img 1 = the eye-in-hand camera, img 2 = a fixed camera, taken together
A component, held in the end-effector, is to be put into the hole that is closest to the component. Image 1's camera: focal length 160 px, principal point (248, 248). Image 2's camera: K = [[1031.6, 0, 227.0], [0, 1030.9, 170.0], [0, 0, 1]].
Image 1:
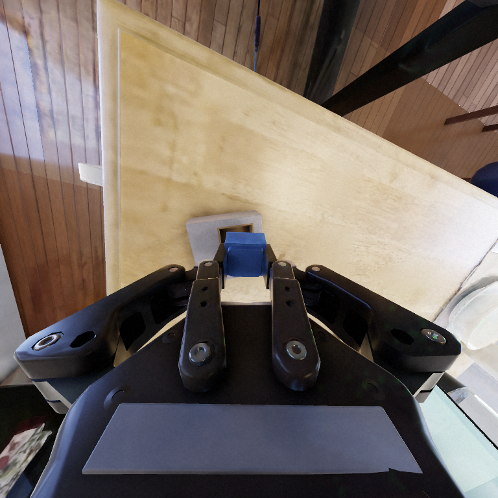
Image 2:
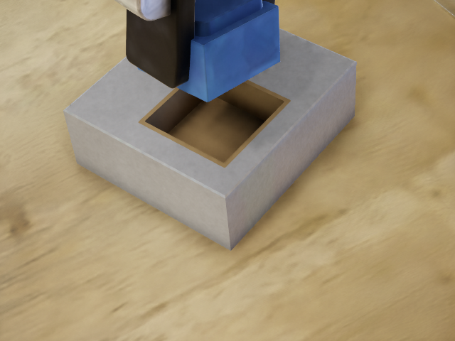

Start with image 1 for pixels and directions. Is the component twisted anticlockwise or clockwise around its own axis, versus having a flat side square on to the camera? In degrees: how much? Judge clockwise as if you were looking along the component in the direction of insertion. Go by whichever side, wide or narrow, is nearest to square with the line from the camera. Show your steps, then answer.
Across its leading end, its midline runs from (227, 247) to (262, 248)
Square to the camera, that would run from (227, 248) to (262, 248)
So it's rolled about 2° clockwise
Answer: clockwise, 2°
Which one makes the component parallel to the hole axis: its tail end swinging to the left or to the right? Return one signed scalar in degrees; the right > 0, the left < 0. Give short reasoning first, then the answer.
Leading end at (245, 248)
20 mm back along its center line: (245, 261)
If it were straight, that would be at (249, 257)
The difference has a component of 5.3 px to the left
At about 1.26 px/mm, that's 5.3 / 1.26 = 4.2 mm
Its tail end leans asin(4.2 / 20) = 12° that way, so its leading end points to the right
Answer: 12
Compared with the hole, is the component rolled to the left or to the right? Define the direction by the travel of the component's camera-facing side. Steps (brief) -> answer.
Across its leading end, its midline runs from (227, 247) to (262, 248)
Matched to the hole, that would run from (227, 249) to (262, 246)
So it's rolled about 7° to the right
Answer: right
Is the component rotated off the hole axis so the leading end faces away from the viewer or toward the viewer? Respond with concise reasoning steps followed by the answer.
Leading end at (245, 248)
20 mm back along its center line: (245, 261)
If it were straight, that would be at (249, 257)
The difference has a component of 1.8 px away from the viewer
At about 1.11 px/mm, that's 1.8 / 1.11 = 1.6 mm
Its tail end leans asin(1.6 / 20) = 5° that way, so its leading end points toward the viewer
Answer: toward
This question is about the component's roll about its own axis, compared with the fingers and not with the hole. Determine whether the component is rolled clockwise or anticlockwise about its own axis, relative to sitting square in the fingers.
clockwise
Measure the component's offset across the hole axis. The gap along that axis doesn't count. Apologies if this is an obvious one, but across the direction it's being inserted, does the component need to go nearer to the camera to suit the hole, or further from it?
further
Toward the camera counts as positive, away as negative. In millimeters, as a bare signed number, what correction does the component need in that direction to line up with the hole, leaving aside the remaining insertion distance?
-2.1
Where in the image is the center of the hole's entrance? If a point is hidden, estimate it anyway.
(237, 242)
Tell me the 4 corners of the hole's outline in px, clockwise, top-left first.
(218, 229), (251, 224), (253, 253), (223, 258)
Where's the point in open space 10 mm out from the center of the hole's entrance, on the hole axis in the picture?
(238, 245)
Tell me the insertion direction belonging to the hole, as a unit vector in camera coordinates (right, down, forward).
[-0.20, -0.39, 0.90]
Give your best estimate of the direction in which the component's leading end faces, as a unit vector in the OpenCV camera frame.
[-0.02, -0.53, 0.85]
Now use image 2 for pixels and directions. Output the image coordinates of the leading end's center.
(208, 65)
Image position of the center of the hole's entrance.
(214, 111)
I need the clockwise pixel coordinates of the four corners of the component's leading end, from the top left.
(137, 69), (209, 31), (281, 61), (207, 103)
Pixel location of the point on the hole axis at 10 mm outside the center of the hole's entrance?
(212, 89)
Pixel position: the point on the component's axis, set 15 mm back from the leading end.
(205, 22)
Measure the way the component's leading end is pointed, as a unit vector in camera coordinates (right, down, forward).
[0.06, 0.82, 0.57]
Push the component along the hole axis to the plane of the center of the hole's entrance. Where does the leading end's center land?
(215, 122)
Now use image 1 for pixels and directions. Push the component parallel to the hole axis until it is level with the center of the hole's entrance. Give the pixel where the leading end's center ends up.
(240, 238)
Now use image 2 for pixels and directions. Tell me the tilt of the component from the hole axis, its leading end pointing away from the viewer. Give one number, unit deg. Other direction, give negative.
-13
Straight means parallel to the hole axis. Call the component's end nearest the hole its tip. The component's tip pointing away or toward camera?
toward
